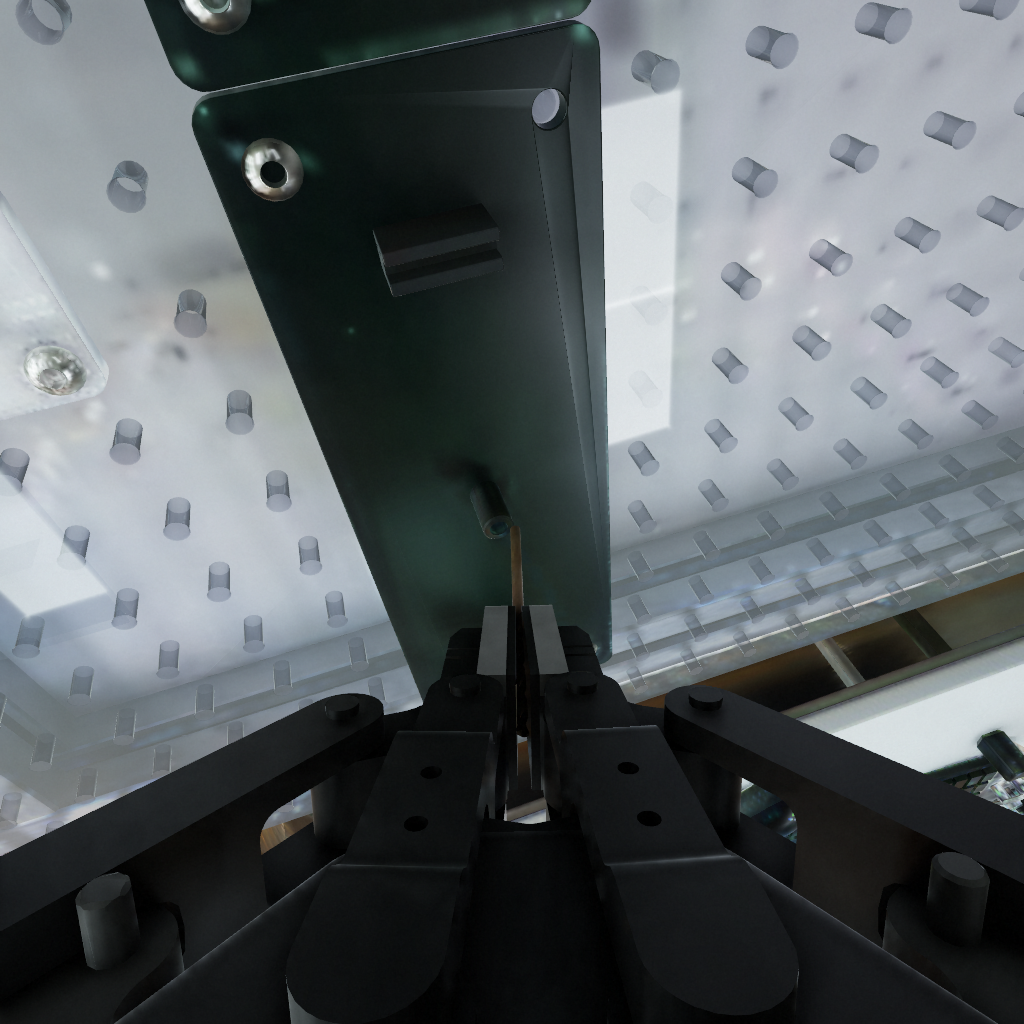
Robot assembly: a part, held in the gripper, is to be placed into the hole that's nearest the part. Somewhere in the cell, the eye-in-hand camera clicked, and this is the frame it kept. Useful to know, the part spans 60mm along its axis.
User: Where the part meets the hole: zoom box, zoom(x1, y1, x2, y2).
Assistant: zoom(460, 500, 580, 620)
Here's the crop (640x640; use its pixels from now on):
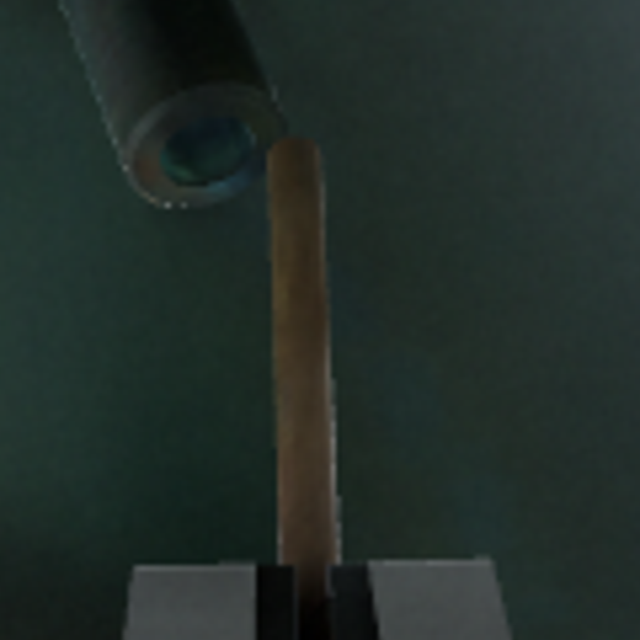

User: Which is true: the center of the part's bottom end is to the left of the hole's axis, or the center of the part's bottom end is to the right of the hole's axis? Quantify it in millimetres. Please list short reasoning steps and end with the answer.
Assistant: Leading end at (294, 153), hole at (207, 151)
Gap along the axis ≈ 0.7 mm
Pushed straight in, it lands at (290, 142)
Its miss has a component of 79.8 px to the right
Scale that way ≈ 21.22 px/mm
Offset = 79.8 / 21.22 = 3.8 mm
Answer: right, 3.8 mm

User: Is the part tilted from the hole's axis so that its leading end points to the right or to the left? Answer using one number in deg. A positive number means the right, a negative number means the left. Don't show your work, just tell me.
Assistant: 13

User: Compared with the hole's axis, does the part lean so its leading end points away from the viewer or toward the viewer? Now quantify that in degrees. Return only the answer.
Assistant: away, 9 deg

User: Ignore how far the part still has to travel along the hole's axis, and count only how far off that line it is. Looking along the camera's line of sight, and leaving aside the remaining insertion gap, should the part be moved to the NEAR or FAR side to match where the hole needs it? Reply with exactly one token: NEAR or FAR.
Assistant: NEAR

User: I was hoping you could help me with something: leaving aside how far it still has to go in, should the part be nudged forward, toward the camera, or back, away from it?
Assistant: forward

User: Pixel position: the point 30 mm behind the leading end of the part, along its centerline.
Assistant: (311, 623)

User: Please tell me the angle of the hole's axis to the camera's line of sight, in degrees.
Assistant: 47 deg

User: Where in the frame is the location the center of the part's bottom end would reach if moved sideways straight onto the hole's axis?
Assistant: (211, 161)

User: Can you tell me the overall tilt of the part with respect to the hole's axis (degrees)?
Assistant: 16 deg
